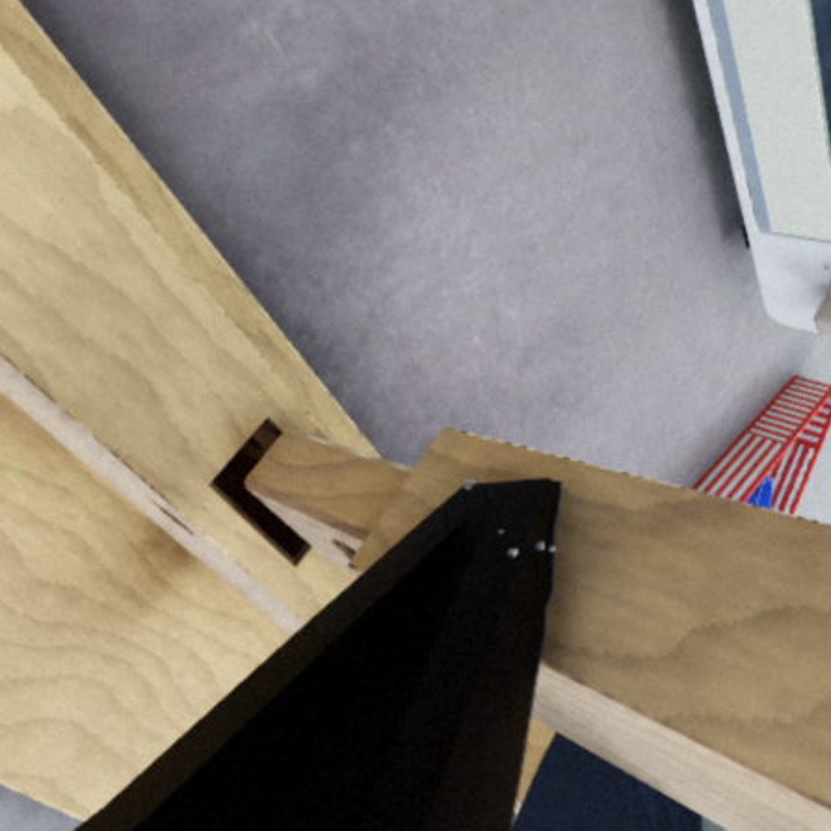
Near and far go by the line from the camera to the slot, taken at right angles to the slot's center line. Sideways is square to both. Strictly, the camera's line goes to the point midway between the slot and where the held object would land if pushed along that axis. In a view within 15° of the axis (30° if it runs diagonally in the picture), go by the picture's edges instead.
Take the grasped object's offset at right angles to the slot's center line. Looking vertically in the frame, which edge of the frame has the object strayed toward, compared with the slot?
The top edge

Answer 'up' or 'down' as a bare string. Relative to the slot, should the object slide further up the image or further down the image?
down

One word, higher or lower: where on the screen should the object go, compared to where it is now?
lower

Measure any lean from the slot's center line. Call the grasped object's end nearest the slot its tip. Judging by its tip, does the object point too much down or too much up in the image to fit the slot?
down

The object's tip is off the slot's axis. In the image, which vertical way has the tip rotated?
Down

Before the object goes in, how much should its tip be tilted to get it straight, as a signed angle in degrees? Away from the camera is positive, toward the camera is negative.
-11°

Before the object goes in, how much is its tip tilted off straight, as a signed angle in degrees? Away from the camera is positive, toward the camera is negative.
+11°
